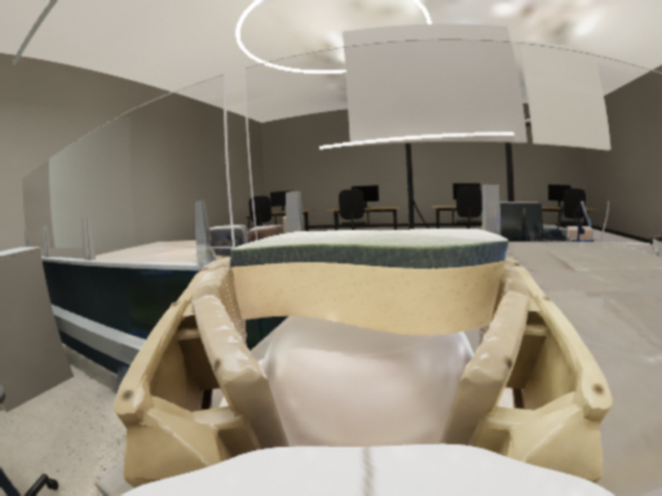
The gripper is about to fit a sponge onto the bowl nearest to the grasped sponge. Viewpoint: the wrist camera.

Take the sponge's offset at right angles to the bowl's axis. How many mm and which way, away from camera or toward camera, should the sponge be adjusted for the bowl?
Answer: 8.6 mm toward the camera.

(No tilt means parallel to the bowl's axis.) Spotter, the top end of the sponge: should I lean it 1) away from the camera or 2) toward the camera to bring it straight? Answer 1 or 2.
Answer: 2
